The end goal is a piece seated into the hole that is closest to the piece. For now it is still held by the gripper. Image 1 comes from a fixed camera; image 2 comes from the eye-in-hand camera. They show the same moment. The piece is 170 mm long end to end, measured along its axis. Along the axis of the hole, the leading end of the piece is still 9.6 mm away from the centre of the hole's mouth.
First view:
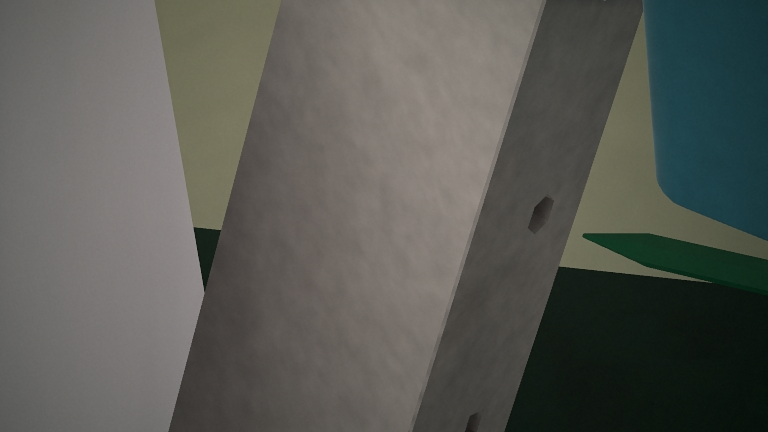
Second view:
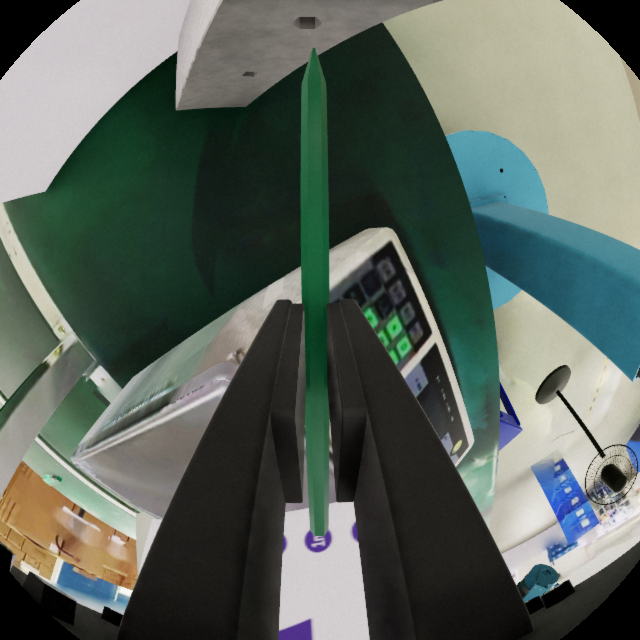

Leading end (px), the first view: (583, 235)
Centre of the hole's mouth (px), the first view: (541, 214)
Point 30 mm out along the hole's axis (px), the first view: (660, 273)
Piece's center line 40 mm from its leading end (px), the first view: (740, 271)
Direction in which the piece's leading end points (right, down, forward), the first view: [-0.72, -0.17, 0.67]
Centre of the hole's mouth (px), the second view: (307, 23)
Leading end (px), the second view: (313, 48)
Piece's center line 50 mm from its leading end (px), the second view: (314, 180)
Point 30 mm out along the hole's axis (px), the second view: (308, 99)
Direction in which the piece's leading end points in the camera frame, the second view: [-0.01, -0.99, -0.17]
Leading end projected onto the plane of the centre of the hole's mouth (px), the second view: (313, 26)
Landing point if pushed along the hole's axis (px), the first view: (546, 216)

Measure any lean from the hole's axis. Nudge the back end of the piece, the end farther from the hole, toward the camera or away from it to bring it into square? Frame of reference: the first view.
Away from it

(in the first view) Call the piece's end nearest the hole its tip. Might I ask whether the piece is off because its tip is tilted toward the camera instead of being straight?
No

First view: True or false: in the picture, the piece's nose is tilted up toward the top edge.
False

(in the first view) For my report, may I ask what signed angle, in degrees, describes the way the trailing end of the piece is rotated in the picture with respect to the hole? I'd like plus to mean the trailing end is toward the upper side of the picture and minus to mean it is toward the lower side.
+10.9°

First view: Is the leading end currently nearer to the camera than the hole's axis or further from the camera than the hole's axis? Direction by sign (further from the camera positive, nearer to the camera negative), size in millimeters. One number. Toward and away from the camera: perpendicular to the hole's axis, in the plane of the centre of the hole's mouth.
+3.3

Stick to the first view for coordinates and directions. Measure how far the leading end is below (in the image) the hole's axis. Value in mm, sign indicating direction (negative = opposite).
0.0
